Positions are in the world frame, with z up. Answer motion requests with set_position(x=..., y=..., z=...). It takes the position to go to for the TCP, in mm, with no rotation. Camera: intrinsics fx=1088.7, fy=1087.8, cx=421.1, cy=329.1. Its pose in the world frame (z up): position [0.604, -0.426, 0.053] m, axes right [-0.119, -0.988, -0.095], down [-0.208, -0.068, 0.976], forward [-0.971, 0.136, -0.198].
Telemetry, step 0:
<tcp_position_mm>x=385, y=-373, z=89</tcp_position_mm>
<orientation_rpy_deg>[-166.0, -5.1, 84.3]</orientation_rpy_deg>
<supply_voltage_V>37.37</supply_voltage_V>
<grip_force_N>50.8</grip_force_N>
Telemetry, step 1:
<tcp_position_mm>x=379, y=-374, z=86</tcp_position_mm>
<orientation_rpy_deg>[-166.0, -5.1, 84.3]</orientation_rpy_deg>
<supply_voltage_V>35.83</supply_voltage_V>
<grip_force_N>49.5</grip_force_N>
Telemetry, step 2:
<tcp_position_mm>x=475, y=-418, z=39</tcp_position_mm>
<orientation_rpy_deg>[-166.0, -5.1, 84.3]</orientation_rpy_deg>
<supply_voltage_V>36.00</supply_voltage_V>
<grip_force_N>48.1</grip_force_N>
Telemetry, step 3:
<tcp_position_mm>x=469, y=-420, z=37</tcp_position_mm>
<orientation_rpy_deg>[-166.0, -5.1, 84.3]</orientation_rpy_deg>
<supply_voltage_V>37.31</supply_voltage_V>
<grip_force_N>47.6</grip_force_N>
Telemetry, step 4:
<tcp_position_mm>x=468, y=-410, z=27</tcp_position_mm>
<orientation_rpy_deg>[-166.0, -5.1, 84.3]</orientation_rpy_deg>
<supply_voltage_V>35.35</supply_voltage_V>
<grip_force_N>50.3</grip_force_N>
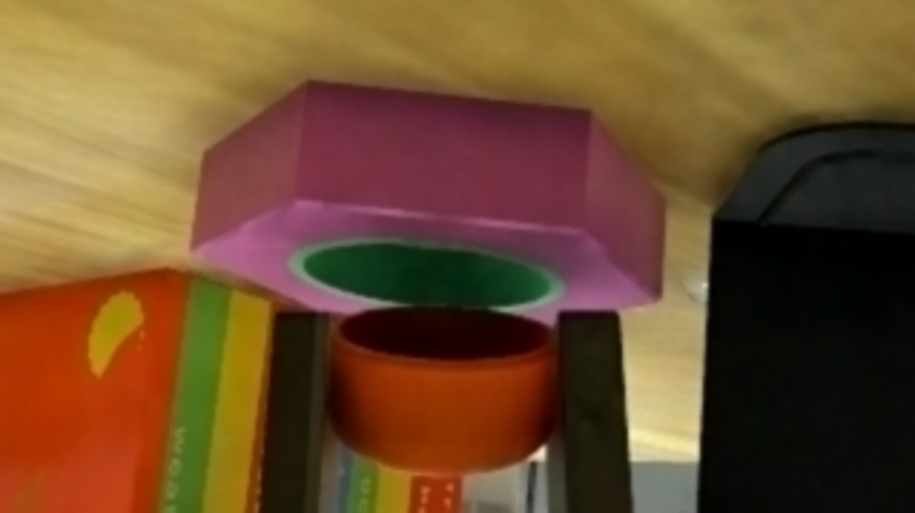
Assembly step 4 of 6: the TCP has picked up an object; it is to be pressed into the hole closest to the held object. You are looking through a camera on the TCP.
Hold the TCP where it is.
set_position(x=468, y=-410, z=27)
